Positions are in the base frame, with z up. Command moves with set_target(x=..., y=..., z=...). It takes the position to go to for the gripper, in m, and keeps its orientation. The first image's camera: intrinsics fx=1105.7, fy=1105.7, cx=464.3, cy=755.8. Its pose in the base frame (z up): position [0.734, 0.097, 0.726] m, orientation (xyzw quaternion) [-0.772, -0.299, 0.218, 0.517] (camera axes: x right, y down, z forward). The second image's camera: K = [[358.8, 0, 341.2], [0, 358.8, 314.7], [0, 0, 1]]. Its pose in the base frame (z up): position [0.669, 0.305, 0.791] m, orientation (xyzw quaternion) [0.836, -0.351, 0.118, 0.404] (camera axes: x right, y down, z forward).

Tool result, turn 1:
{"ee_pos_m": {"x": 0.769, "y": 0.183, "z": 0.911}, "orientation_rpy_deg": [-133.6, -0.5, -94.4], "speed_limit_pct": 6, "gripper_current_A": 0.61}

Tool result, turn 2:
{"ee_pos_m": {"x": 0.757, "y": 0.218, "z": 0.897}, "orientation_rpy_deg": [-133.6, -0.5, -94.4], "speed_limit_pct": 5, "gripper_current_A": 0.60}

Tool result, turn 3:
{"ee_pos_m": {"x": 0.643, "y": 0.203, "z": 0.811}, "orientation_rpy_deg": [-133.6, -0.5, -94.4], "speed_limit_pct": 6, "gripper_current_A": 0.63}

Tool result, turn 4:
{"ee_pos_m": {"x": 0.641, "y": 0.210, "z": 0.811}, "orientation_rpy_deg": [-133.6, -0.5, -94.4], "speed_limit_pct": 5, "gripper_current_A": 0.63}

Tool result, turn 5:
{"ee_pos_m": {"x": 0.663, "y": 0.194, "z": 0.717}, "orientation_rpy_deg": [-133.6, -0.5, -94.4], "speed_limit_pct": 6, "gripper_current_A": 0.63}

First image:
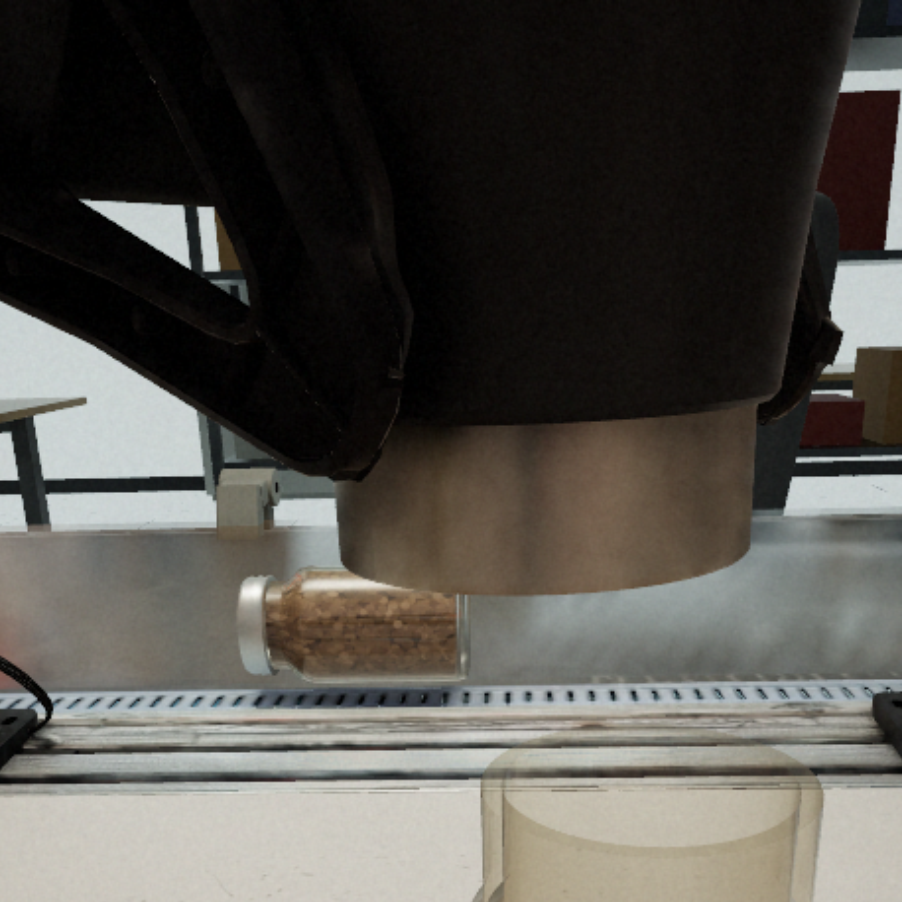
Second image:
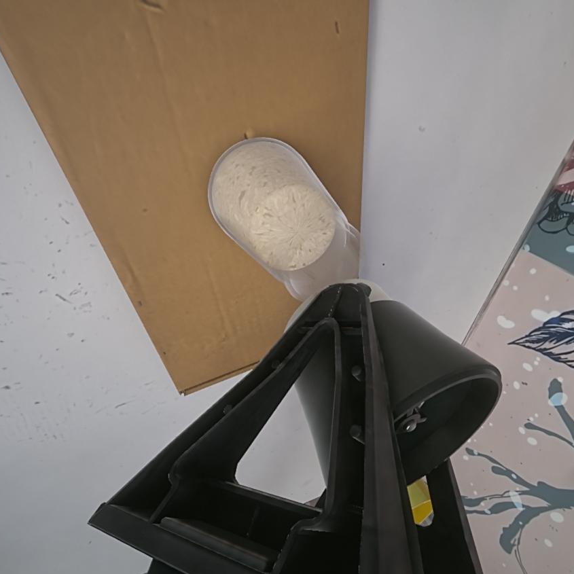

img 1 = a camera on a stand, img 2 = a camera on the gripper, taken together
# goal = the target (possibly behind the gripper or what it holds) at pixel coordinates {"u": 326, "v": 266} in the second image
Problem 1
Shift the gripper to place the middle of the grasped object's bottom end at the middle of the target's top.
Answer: set_target(x=0.677, y=0.197, z=0.690)
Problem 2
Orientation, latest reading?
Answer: [-133.6, -0.5, -94.4]
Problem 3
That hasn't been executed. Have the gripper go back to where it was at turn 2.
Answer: set_target(x=0.757, y=0.218, z=0.897)
